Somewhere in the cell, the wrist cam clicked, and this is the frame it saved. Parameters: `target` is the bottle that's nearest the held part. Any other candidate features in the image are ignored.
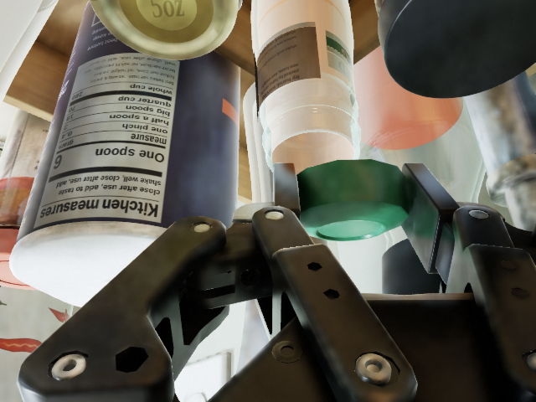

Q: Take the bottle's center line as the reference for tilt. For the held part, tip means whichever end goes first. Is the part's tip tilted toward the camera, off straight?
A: Yes.
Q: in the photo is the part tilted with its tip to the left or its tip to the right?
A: right
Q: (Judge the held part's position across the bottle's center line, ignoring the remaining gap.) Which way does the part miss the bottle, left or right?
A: right
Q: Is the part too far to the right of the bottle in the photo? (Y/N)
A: Y
